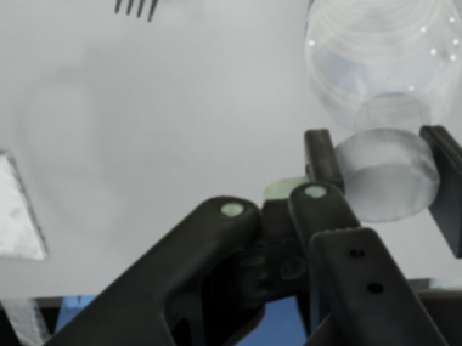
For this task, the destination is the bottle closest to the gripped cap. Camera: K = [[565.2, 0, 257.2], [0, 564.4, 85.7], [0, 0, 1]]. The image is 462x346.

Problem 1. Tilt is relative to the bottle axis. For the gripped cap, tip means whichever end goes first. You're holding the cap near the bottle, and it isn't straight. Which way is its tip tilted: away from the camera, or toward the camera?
toward
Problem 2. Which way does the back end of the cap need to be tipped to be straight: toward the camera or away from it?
The back end needs to be tipped toward the camera.
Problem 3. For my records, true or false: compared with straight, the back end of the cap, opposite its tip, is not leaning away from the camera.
False
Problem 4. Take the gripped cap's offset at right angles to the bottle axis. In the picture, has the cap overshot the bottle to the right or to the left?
It has overshot to the left.
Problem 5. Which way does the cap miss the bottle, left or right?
left
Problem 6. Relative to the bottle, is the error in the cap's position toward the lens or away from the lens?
Toward the lens
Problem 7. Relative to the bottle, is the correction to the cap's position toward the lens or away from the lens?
Away from the lens
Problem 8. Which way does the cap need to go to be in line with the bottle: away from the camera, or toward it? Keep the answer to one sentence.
It needs to go away from the camera.
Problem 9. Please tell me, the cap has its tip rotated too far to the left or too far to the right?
Too far to the left.
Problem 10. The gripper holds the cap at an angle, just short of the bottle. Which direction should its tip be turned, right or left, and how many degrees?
Right, 6 degrees
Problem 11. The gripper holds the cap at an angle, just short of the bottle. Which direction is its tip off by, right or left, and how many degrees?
Left, 6 degrees
